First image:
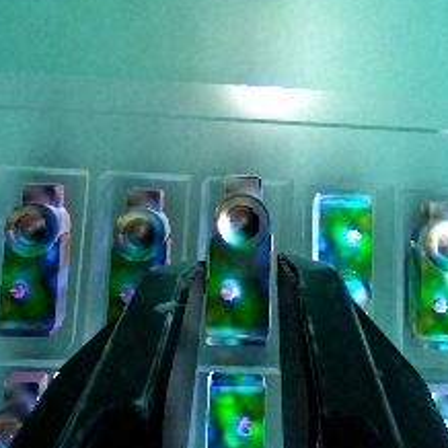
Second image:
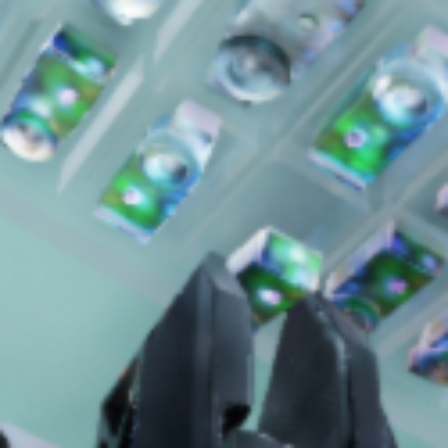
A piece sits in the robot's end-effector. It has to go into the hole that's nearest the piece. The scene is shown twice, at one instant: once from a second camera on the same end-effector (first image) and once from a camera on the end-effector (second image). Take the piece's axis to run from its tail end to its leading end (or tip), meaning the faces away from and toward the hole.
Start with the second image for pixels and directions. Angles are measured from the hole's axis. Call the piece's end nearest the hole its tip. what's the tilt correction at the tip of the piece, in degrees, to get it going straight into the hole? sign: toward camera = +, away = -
-7°
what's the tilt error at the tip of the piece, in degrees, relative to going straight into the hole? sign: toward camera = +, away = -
+7°
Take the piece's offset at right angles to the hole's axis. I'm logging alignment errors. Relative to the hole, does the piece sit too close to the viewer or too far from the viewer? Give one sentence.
It sits too far from the viewer.
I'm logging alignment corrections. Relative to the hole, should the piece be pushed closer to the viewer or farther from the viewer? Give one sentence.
It should be pushed closer to the viewer.
